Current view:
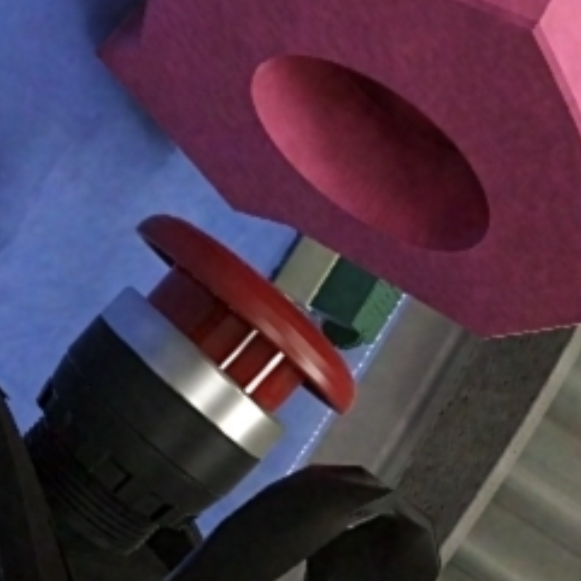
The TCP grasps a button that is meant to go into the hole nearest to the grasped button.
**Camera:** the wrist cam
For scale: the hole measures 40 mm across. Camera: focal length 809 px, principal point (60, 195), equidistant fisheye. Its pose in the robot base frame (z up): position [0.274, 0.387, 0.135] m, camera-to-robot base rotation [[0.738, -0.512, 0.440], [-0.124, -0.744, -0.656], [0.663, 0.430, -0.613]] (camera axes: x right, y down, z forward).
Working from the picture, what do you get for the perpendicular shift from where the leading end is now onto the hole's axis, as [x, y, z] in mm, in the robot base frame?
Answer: [0.0, -0.1, 0.2]
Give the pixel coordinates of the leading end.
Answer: (269, 288)
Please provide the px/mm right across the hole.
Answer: 7.0
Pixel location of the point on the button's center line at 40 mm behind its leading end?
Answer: (65, 506)
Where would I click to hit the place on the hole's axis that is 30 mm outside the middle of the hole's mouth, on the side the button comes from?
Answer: (240, 328)
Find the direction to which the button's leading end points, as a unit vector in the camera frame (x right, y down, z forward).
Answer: [0.67, -0.74, 0.02]
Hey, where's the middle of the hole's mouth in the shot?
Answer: (366, 160)
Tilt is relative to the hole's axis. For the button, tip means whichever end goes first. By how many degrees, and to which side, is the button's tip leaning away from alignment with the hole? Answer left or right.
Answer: 3.9 degrees, right
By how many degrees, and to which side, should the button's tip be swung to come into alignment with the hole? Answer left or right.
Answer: 3.9 degrees, left
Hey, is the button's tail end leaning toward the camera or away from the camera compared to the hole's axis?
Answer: Away
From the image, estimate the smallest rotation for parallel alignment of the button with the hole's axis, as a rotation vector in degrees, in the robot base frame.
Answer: [-2, 6, -6]
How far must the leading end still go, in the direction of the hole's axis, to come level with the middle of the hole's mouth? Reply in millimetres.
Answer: 23.3 mm
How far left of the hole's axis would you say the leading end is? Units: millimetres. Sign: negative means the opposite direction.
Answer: +0.2
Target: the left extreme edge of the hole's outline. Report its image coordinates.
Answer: (252, 78)
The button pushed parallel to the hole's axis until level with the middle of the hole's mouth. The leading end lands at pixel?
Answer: (364, 158)
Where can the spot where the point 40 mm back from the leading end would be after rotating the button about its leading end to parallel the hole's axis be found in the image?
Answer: (74, 526)
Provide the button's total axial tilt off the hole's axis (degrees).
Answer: 9.4°
